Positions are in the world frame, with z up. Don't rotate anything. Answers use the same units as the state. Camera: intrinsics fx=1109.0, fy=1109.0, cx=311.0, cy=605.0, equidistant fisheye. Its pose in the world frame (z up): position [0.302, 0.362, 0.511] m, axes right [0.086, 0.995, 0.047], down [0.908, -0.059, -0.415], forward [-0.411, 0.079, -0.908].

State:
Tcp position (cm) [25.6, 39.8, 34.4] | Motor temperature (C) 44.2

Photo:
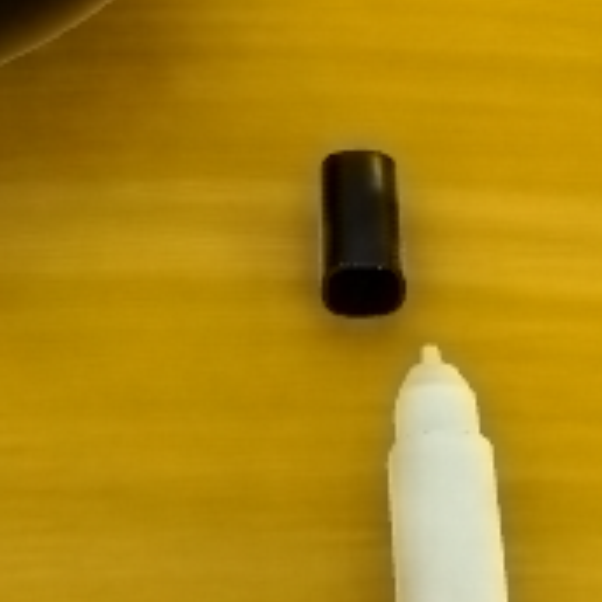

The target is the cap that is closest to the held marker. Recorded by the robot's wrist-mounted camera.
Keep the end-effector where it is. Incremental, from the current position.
[0.0, 0.0, 0.0]
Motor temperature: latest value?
44.2 C
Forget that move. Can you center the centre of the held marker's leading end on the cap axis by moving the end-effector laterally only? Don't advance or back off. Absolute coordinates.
[25.5, 38.8, 33.1]
